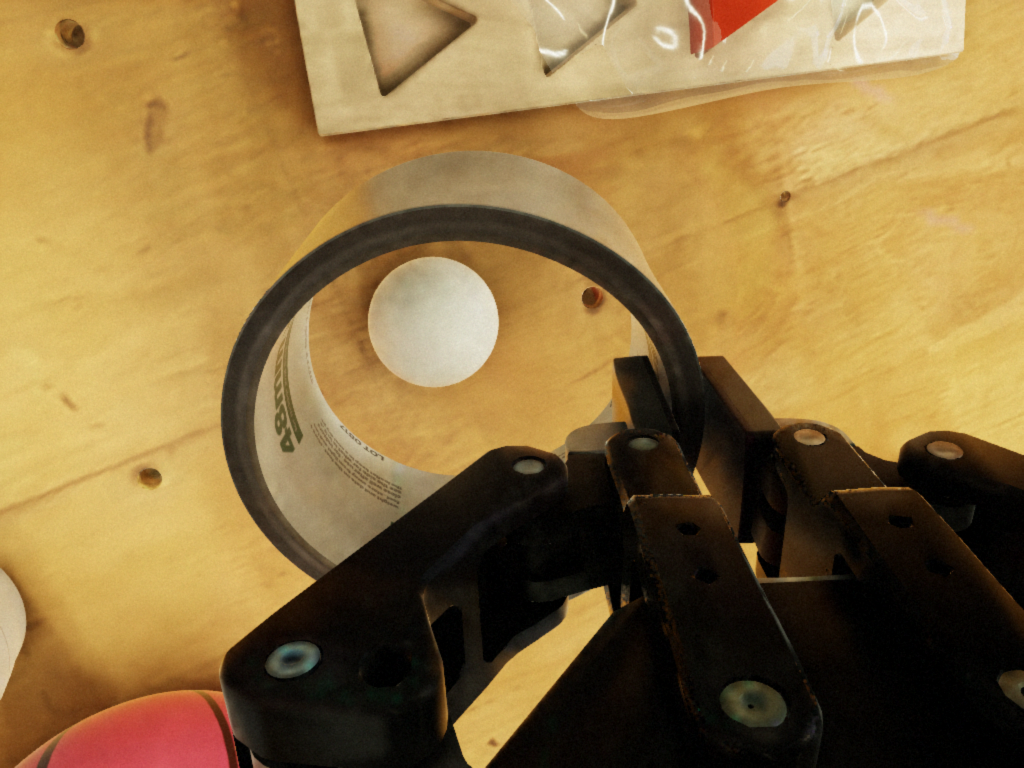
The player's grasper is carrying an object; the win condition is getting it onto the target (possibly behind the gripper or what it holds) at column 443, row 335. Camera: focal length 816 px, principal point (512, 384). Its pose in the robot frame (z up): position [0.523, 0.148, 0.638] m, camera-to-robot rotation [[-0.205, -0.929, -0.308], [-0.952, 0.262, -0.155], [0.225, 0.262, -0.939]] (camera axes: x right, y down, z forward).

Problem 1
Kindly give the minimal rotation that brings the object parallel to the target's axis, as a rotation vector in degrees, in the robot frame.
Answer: [14, 8, 0]

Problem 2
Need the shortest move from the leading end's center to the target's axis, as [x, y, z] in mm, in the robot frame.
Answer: [-6.4, 2.4, 0.0]

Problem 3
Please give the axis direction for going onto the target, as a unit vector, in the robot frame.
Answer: [0.00, 0.00, -1.00]

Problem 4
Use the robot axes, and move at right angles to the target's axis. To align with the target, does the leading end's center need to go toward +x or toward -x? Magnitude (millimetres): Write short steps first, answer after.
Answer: Move to the right ≈ -1.0 mm, along [-0.21, -0.98, 0.00]
Move toward the bottom of the picture ≈ 6.7 mm, along [-0.98, 0.21, 0.00]
x: -1.0 × -0.21 + 6.7 × -0.98 = -6.4 mm
Answer: 6.4 mm -x

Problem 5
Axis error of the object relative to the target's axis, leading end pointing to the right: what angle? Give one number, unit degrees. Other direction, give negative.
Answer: 12

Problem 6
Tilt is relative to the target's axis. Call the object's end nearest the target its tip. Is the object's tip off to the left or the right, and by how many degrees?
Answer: The right, 12°

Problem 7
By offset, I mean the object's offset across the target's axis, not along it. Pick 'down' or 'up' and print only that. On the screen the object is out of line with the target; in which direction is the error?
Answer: up

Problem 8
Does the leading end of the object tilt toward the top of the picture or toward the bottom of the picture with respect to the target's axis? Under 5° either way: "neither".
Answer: up

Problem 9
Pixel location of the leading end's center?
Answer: (467, 338)

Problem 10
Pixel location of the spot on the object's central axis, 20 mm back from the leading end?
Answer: (464, 373)

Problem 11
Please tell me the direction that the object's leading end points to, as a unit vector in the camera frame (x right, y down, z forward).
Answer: [-0.01, -0.44, 0.90]

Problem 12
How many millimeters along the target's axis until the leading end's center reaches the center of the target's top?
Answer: Can't tell exactly when looking along the axis: roughly 25 to 50 mm. A side view would settle it.

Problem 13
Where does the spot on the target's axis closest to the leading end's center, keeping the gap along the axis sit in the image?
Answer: (464, 365)

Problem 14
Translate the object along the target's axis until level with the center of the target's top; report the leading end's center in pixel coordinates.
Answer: (445, 312)
